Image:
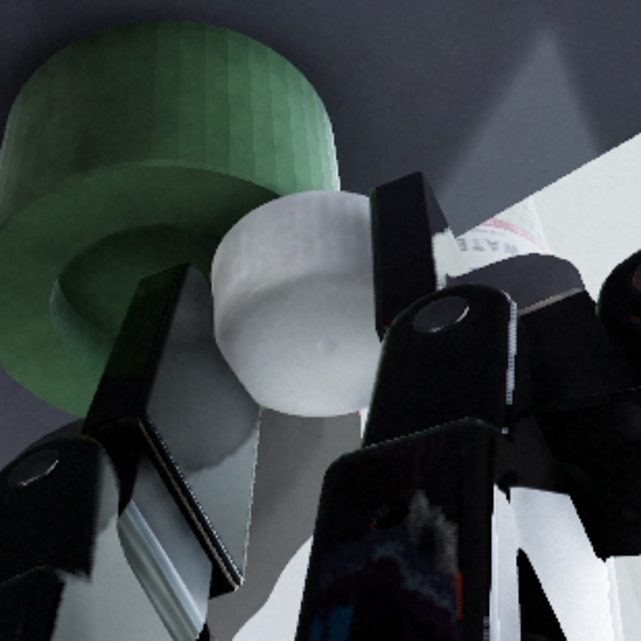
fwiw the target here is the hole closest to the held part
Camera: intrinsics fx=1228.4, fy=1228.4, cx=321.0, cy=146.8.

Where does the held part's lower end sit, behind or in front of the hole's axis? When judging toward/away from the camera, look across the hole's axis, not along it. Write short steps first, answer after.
Leading end at (318, 273), hole at (165, 310)
Gap along the axis ≈ 2.0 mm
Pushed straight in, it lands at (317, 262)
Its miss has a component of 41.6 px toward the viewer
Scale that way ≈ 5.54 px/mm
Offset = 41.6 / 5.54 = 7.5 mm
Answer: In front
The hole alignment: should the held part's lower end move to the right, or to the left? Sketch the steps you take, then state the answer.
Leading end at (318, 273), hole at (165, 310)
Gap along the axis ≈ 2.0 mm
Pushed straight in, it lands at (317, 262)
Its miss has a component of 153.0 px to the right
Scale that way ≈ 7.71 px/mm
Offset = 153.0 / 7.71 = 19.8 mm
Answer: Left
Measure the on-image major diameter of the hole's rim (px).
229
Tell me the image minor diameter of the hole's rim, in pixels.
162
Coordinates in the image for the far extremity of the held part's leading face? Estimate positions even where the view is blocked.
(317, 348)
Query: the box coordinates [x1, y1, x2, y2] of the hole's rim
[50, 225, 279, 386]
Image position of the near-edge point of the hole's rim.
(158, 224)
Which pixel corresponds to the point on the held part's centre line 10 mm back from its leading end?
(324, 330)
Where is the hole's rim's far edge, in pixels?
(172, 387)
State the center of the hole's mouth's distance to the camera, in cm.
16.4 cm
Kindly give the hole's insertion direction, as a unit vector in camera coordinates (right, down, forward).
[-0.07, -0.61, 0.79]
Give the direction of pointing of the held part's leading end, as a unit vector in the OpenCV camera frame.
[-0.08, -0.61, 0.79]
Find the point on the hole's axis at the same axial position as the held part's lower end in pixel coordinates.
(165, 321)
